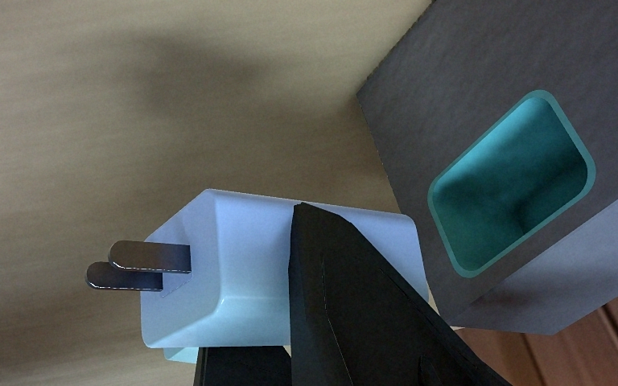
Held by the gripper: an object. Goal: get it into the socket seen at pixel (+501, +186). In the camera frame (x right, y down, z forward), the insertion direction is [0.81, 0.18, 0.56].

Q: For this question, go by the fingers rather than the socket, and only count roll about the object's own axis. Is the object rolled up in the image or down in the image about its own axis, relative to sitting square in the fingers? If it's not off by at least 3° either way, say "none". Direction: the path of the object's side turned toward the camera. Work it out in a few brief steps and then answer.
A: Across its leading end, its midline runs from [361, 234] to [377, 332]
Square in the fingers, that would run from [354, 240] to [385, 328]
So it's rolled about 15° down in the image
Answer: Down
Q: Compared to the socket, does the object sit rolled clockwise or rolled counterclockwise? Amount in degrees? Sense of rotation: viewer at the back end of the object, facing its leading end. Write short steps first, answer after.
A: Across its leading end, its midline runs from [361, 234] to [377, 332]
Matched to the socket, that would run from [354, 240] to [385, 328]
So it's rolled about 15° clockwise
Answer: Clockwise, 15°
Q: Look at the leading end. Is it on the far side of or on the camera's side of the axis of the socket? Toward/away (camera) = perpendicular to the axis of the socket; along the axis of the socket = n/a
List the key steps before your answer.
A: Leading end at [369, 282], socket at [501, 186]
Gap along the axis ≈ 29.8 mm
Pushed straight in, it lands at [458, 294]
Its miss has a component of 20.9 px away from the camera
Scale that way ≈ 3.13 px/mm
Offset = 20.9 / 3.13 = 6.7 mm
Answer: Far side
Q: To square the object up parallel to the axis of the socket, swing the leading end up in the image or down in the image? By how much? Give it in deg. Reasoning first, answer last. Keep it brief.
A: Leading end at [369, 282]
50 mm back along its center line: [162, 271]
If it were straight, that would be at [164, 255]
The difference has a component of 16.2 px down in the image
At about 5.4 px/mm, that's 16.2 / 5.4 = 3.0 mm
Its back end leans asin(3.0 / 50) = 3° that way, so its leading end points up in the image
Answer: Down, 3°
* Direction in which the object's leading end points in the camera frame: [0.82, 0.12, 0.56]
